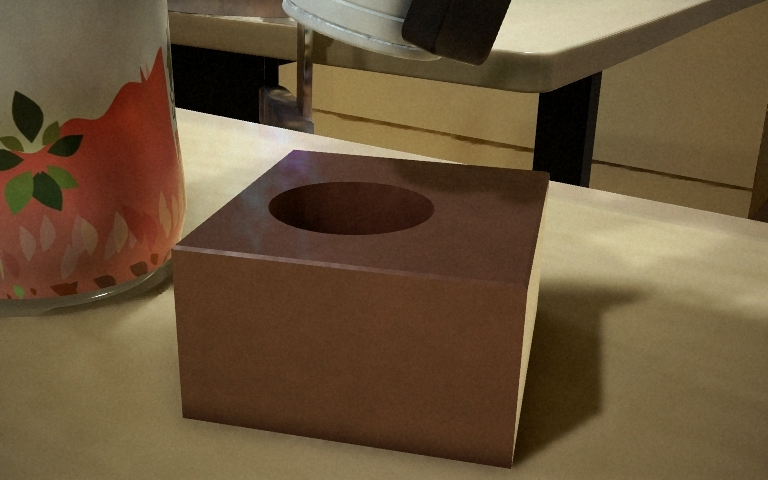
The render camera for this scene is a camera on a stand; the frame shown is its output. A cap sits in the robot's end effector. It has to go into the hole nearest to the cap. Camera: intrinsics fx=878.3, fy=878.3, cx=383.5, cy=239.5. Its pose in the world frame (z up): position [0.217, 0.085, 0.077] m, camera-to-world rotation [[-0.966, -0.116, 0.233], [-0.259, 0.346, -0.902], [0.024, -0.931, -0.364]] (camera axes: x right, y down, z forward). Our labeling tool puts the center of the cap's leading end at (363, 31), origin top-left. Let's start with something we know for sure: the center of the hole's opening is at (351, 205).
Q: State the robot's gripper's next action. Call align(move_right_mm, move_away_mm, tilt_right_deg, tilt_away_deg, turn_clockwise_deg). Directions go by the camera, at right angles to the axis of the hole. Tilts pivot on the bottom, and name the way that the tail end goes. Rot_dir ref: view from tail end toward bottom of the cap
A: align(-1.8, -5.6, -15, 4, 0)
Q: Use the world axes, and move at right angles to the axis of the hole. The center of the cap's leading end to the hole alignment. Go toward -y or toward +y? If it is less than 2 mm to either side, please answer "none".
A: +y
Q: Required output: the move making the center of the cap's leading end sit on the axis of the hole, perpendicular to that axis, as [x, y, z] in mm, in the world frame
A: [0.1, 5.9, 0.0]
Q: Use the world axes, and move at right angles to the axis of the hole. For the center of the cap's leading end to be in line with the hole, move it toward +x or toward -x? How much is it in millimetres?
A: +x, 0.1 mm
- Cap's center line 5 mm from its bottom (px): (370, 5)
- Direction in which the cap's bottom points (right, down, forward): [-0.29, 0.87, 0.40]
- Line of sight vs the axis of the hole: 70.8°
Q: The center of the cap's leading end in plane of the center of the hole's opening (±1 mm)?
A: No
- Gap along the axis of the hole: 33.0 mm
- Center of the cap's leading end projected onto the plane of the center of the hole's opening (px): (360, 196)
